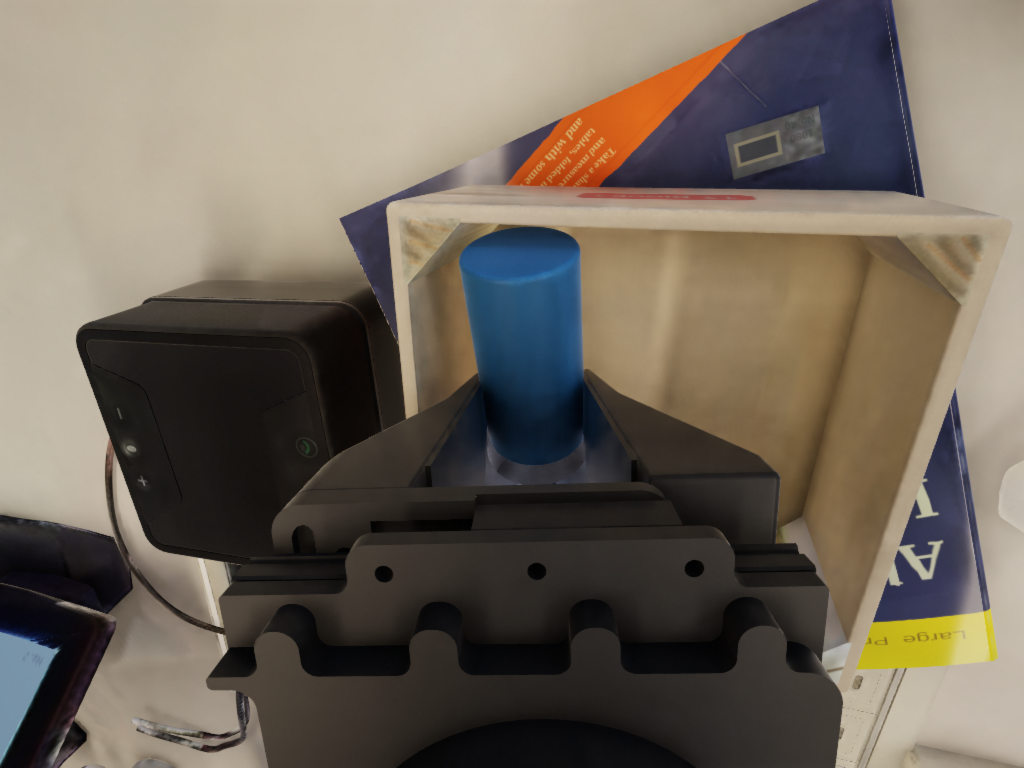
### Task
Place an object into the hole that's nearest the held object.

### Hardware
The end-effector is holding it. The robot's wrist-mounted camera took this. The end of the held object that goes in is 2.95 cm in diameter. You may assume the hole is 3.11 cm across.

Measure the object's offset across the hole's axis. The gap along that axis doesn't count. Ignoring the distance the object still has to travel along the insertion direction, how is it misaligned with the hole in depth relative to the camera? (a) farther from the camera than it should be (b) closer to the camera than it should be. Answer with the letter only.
a

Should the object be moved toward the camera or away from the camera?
toward the camera

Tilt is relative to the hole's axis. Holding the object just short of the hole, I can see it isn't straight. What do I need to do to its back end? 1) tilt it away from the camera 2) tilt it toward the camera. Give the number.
2

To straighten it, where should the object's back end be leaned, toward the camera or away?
It should be leaned toward the camera.
